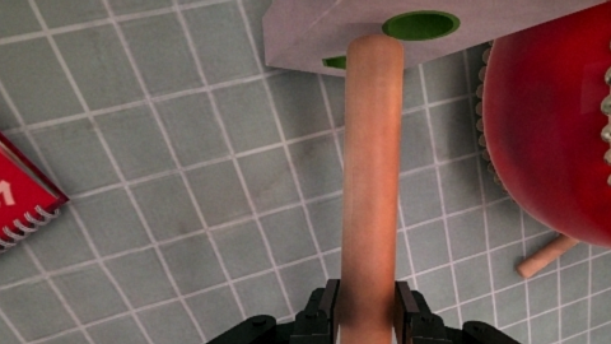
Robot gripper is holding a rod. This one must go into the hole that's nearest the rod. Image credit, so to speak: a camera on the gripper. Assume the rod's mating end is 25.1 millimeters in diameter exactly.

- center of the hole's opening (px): (420, 27)
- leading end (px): (375, 44)
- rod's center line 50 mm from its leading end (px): (371, 162)
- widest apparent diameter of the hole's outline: 66 px
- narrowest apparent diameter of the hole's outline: 25 px
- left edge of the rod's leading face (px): (348, 44)
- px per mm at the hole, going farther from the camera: 0.9
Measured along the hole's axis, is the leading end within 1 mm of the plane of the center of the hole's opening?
no
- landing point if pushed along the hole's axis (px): (375, 27)
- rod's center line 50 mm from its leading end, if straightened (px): (372, 162)
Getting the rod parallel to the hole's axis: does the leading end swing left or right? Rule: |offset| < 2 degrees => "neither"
neither
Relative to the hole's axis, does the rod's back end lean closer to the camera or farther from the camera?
closer
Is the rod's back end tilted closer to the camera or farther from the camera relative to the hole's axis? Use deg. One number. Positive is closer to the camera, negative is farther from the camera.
+4
